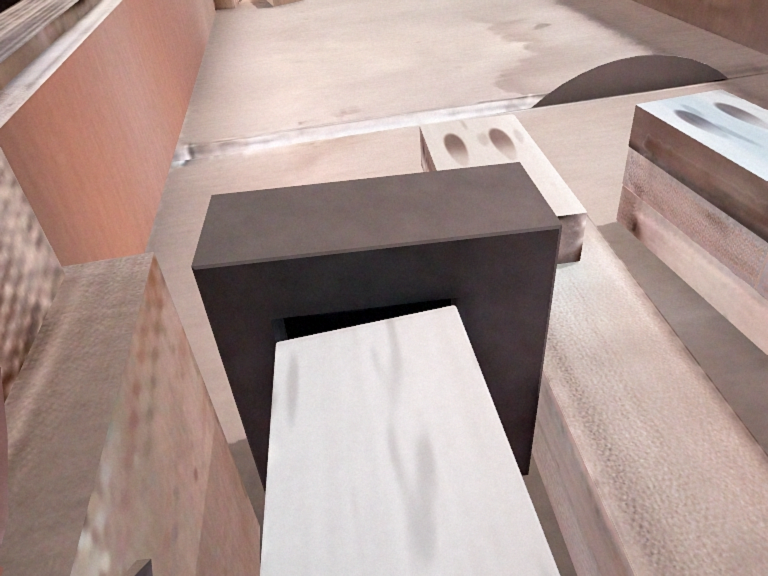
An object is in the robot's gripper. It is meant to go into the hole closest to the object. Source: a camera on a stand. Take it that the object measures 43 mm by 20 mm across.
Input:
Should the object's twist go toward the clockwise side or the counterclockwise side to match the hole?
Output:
clockwise

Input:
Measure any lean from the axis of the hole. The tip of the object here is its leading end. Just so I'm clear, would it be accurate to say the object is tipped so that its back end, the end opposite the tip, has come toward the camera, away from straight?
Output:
Yes

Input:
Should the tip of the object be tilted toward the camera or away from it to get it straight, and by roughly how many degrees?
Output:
Toward the camera, 4°

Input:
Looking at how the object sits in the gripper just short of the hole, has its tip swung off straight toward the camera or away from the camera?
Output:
Its tip has swung 4° away from the camera.
